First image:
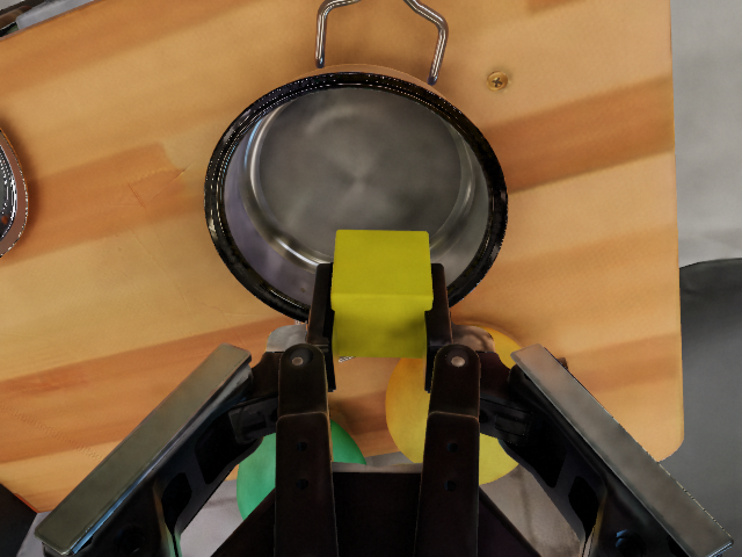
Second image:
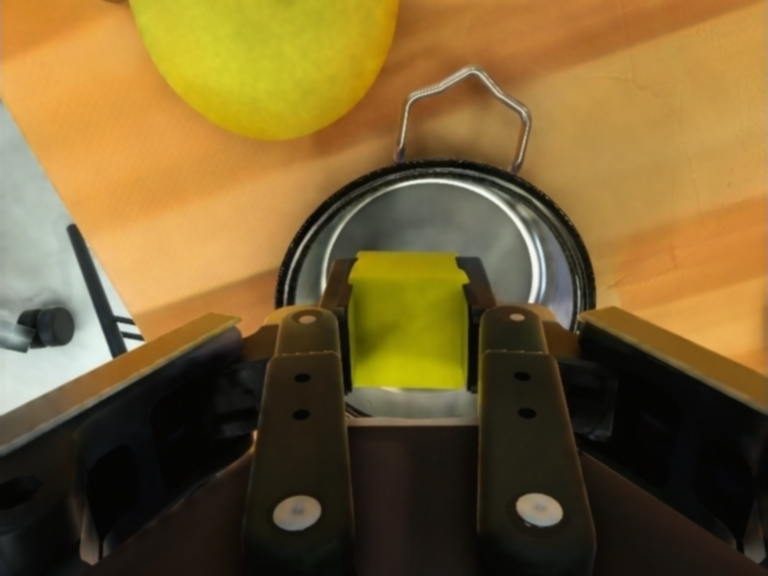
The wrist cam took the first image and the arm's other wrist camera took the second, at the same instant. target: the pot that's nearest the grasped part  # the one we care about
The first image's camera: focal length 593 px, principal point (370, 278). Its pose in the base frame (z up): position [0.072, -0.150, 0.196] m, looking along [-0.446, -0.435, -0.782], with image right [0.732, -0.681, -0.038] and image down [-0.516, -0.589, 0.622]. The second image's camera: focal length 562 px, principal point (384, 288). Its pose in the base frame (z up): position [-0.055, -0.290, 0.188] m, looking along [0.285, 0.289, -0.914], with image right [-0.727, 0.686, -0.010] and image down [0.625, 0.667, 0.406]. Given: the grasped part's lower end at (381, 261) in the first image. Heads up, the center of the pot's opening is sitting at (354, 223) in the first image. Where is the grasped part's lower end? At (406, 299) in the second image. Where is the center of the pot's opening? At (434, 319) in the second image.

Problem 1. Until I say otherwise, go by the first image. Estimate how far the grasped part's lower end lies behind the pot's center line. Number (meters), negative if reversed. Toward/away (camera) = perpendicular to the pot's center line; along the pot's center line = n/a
0.0098
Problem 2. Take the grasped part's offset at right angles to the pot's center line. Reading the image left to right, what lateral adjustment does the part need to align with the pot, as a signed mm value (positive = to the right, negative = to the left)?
-9.7 mm
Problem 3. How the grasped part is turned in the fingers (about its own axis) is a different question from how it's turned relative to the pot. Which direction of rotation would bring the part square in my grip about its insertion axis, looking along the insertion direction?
Counterclockwise
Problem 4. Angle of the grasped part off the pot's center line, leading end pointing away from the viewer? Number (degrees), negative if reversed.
-7
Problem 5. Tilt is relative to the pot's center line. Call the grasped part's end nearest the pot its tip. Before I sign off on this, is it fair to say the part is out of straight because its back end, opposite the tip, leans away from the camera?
Yes
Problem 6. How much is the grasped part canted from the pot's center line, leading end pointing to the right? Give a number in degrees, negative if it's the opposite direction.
-2
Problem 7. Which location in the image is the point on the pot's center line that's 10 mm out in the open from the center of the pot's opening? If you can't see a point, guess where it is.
(352, 240)
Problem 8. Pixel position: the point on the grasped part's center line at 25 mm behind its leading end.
(380, 319)
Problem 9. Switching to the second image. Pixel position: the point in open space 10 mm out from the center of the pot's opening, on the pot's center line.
(437, 335)
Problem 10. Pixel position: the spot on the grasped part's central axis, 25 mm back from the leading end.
(407, 329)
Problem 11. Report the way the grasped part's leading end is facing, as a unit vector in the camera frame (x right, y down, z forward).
[0.03, -0.28, 0.96]
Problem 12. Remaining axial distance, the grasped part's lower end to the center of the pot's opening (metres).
0.0071 m
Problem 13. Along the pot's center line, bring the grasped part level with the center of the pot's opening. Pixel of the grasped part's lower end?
(406, 289)
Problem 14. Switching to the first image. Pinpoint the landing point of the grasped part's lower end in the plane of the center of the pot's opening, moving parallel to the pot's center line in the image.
(381, 249)
